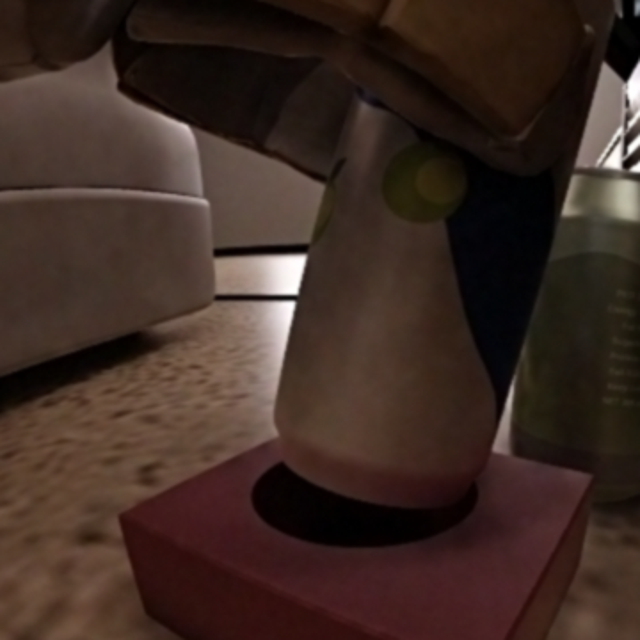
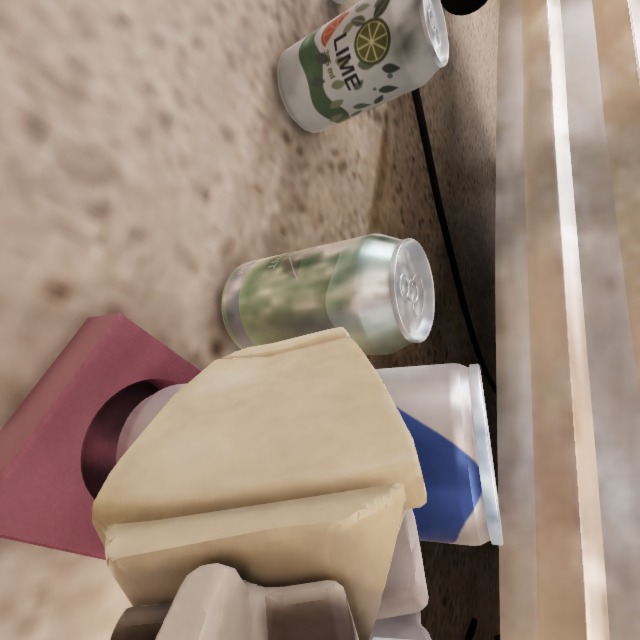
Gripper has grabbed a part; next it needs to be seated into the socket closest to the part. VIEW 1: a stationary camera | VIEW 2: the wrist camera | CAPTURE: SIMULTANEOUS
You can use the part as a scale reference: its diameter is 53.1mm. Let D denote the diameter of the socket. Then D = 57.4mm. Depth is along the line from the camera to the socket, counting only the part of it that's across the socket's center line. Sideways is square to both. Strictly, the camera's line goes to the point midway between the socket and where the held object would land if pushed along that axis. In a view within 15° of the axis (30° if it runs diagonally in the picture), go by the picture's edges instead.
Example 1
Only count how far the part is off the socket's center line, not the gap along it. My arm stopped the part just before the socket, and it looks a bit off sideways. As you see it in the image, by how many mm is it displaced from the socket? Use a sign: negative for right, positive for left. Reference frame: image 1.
-2.2 mm
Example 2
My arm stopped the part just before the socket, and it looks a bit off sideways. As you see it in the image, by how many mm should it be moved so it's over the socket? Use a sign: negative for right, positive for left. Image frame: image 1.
+2.2 mm
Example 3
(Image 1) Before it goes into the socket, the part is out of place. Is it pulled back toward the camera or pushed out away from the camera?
Pulled back
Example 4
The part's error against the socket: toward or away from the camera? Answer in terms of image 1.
Toward
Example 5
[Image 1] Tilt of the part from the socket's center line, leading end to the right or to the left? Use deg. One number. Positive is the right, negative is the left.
-13
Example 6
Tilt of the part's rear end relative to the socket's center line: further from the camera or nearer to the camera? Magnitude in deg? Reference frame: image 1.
Further, 4 deg
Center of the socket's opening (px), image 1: [364, 486]
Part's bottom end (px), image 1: [373, 468]
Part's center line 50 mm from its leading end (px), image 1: [424, 267]
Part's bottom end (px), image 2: [162, 445]
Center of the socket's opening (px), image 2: [151, 443]
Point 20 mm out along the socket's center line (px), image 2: [177, 449]
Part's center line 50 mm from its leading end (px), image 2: [258, 446]
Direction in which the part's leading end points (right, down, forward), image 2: [-0.91, 0.13, 0.38]
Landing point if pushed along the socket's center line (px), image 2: [156, 444]
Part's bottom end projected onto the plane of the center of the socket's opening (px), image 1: [373, 487]
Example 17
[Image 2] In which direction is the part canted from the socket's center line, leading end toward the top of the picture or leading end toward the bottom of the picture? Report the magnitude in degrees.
Down, 9 deg
